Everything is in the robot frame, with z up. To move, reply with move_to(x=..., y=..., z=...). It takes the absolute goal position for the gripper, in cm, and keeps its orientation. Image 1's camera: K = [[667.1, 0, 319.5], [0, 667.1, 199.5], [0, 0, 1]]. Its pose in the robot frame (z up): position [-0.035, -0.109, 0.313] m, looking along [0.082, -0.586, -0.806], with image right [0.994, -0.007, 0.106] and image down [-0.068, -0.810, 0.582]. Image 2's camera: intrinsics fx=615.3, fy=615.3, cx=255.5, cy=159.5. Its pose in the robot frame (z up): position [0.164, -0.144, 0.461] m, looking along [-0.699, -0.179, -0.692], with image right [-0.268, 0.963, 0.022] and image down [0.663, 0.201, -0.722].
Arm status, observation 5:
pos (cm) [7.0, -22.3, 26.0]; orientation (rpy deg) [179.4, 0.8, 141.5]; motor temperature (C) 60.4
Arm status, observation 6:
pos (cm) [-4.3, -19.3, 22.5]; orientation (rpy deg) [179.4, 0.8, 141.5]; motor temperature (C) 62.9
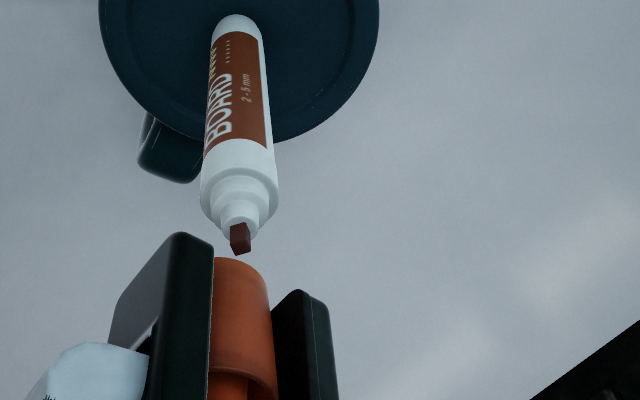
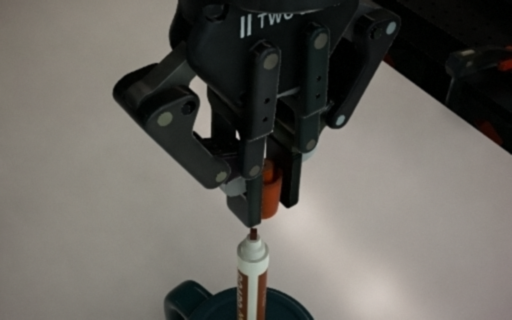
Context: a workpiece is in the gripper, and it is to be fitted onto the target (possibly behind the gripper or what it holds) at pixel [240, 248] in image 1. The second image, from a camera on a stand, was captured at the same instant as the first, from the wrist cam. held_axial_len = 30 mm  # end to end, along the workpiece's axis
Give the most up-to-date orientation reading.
[179.4, 0.8, 141.5]
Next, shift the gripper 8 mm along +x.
move_to(x=-3.5, y=-19.3, z=22.5)
